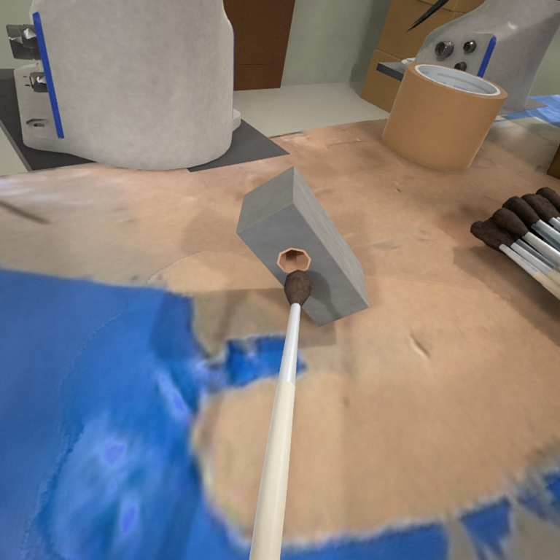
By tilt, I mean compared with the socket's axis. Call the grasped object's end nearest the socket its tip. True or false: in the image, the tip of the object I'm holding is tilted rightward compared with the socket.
True
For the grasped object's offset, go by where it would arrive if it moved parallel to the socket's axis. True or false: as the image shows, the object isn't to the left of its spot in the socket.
True
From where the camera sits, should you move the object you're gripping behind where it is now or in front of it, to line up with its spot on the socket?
In front
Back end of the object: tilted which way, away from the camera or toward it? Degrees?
Toward the camera, 3°
